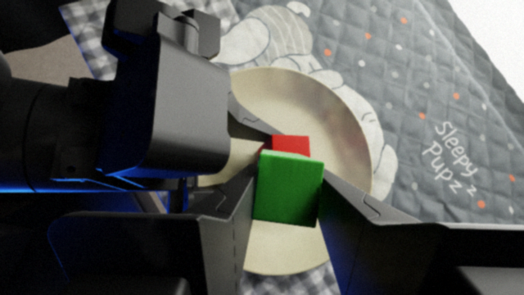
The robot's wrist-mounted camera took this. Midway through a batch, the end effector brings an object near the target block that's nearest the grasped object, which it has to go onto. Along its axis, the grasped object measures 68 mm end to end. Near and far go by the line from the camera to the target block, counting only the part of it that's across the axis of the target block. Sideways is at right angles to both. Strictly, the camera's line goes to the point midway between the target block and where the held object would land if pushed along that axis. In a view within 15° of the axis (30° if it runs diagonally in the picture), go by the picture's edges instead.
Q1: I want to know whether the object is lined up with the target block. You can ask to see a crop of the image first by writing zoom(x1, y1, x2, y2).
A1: zoom(170, 50, 360, 240)
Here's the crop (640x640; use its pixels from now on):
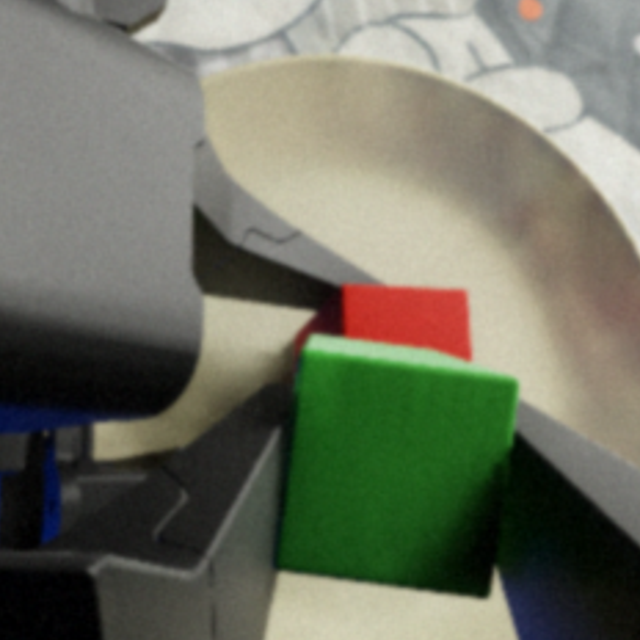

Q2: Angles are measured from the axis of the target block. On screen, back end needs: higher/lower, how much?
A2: Higher, 6.8°

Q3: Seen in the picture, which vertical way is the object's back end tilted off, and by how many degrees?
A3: Down, 6.8°

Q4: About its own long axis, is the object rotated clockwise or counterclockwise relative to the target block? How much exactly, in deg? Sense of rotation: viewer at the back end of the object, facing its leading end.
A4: Clockwise, 7.2 degrees

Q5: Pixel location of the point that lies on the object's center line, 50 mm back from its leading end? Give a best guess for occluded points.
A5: [383, 448]

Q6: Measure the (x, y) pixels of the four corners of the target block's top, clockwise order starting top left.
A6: [340, 282], [469, 287], [478, 421], [344, 421]

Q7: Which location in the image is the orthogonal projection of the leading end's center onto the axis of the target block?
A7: [418, 346]

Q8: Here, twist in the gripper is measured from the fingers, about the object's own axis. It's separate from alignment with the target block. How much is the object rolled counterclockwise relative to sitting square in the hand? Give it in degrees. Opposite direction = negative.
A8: -6.2

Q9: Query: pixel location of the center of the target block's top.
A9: [409, 351]

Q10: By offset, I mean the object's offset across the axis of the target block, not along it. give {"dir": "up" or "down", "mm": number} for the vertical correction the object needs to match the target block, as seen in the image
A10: {"dir": "up", "mm": 6.4}

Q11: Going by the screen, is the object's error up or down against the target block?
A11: The error is down on the screen.

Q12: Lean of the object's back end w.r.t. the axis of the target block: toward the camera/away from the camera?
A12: Toward

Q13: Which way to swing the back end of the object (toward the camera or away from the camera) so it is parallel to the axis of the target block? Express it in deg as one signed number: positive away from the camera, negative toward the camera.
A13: 17.1

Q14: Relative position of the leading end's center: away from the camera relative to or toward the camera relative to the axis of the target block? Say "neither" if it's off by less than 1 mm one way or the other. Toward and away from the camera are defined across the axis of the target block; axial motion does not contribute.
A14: Toward

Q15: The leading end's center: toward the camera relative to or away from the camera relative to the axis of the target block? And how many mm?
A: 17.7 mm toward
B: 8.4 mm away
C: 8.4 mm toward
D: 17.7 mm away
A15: A

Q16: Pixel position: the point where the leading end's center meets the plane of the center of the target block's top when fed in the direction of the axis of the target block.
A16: [356, 408]

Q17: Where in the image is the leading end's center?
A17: [363, 405]

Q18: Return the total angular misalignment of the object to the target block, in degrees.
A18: 18.4 degrees
